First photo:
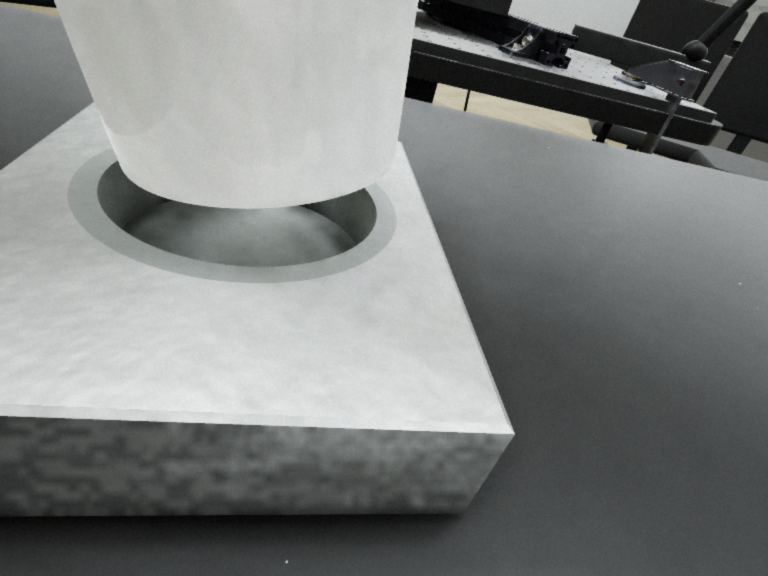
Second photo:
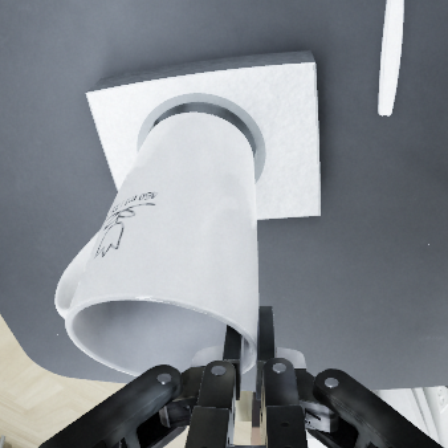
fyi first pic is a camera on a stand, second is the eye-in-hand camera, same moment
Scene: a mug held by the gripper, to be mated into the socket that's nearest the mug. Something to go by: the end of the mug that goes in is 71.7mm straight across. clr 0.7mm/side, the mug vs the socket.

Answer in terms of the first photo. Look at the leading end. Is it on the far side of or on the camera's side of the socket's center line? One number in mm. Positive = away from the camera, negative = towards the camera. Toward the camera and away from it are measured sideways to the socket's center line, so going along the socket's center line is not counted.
-1.3
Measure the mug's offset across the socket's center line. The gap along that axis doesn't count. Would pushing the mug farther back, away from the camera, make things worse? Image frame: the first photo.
No
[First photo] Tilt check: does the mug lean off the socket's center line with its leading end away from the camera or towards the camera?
towards
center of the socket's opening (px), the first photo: [249, 190]
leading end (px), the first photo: [266, 153]
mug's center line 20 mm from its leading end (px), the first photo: [257, 71]
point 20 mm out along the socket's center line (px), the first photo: [252, 119]
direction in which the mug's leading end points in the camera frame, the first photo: [-0.05, 0.81, 0.59]
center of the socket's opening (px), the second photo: [200, 154]
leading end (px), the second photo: [198, 157]
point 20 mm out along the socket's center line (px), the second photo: [195, 169]
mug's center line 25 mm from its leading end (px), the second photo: [192, 184]
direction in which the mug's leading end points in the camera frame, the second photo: [0.04, -0.78, 0.62]
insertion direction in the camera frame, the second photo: [0.03, -0.67, 0.74]
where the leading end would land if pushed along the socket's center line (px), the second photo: [200, 148]
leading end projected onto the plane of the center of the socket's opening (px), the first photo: [263, 194]
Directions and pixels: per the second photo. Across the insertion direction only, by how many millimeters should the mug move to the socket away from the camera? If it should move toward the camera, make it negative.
+3.9 mm
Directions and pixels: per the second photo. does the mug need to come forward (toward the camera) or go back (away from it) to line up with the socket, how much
back, 3.9 mm
